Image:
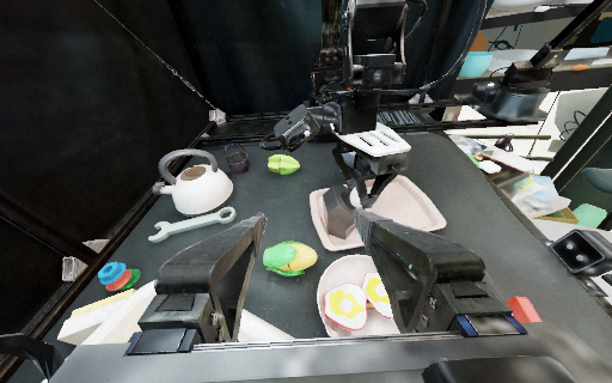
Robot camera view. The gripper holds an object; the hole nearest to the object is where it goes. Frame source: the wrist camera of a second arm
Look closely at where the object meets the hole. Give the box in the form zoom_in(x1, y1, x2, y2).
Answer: zoom_in(280, 160, 400, 280)
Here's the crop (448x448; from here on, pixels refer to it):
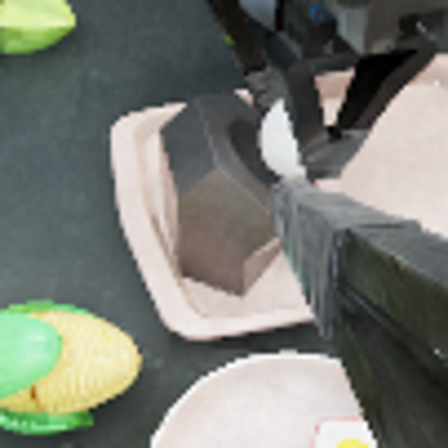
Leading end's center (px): (268, 164)
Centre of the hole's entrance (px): (260, 154)
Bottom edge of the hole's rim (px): (290, 191)
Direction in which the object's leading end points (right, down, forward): [-0.71, 0.62, 0.33]
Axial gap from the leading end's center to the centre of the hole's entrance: 4.1 mm
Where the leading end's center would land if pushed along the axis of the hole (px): (261, 170)
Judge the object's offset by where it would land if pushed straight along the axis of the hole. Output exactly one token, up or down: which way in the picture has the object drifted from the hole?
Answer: down
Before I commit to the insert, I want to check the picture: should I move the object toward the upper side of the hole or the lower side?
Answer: Move it toward the upper side in the picture.
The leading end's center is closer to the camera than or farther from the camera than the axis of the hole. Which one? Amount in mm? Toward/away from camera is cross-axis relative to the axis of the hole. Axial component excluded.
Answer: Can't tell exactly from this view: somewhere between 15.0 mm closer and 5.0 mm farther. A closer look or another angle would help.
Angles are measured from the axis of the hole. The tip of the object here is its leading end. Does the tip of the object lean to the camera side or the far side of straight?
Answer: It leans to the camera side, by 12°.
